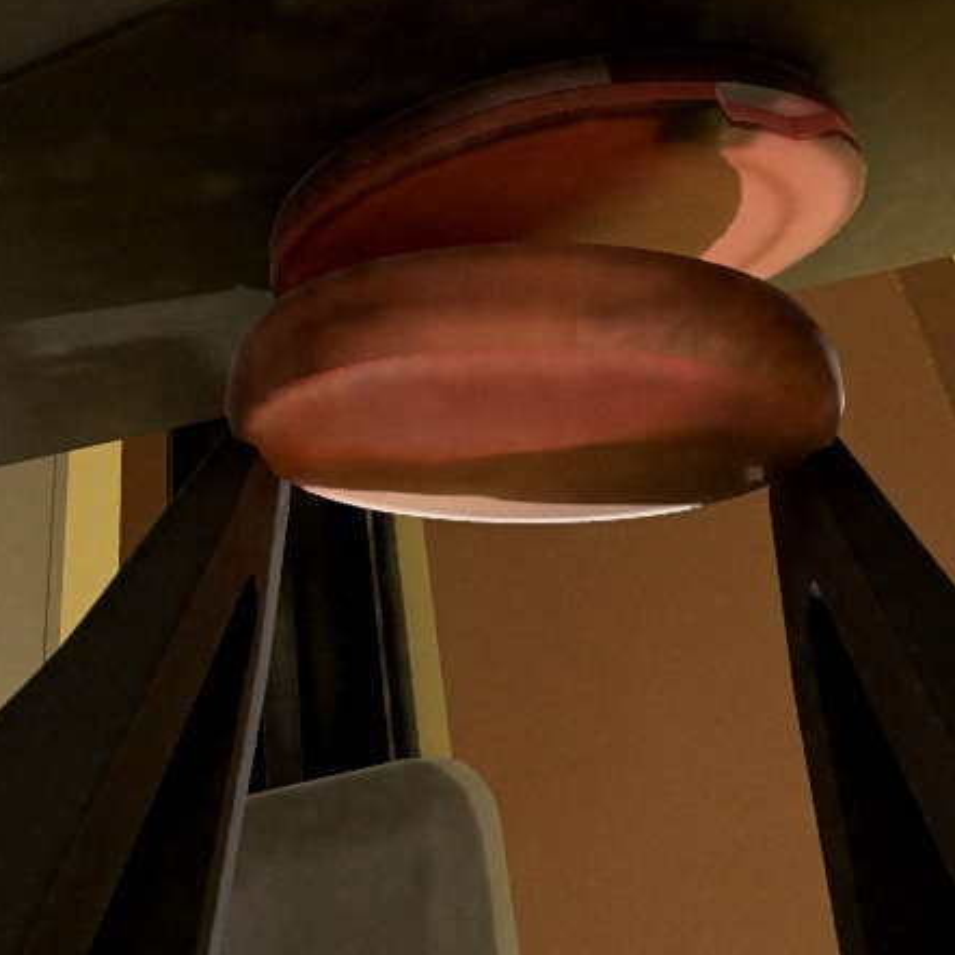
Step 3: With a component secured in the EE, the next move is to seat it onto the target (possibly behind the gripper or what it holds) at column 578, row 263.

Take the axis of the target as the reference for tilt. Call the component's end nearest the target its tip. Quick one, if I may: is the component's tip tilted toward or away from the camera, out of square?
Away

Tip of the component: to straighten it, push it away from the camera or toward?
Toward

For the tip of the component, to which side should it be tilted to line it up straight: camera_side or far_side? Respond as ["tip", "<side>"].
["tip", "camera_side"]

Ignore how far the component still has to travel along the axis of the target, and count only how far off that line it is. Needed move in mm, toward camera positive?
-5.2 mm

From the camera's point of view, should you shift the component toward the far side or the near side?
The far side

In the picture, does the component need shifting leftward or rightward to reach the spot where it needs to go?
It needs shifting rightward.

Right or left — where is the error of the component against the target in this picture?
Left

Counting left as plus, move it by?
-6.6 mm

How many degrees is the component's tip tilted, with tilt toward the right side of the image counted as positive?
11°
